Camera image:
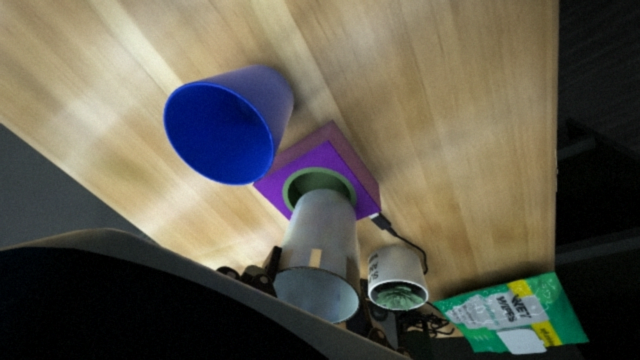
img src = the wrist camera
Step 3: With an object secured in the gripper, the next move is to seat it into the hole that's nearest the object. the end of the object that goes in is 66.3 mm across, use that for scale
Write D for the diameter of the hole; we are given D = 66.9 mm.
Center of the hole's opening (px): [318, 198]
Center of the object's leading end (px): [325, 212]
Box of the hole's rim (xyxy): [287, 171, 351, 220]
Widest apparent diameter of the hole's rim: 64 px
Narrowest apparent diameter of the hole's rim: 48 px
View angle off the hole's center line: 42 deg
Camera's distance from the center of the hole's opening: 24.6 cm
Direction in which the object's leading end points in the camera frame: [0.12, -0.52, 0.85]
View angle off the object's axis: 40 deg
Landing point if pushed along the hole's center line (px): [325, 210]
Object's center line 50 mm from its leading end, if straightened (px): [319, 251]
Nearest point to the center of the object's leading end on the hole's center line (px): [318, 200]

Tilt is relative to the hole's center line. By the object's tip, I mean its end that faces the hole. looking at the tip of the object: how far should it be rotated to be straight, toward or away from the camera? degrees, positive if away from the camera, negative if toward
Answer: -5°

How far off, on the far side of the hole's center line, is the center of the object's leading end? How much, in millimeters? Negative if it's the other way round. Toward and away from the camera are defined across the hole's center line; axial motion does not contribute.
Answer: 15.4
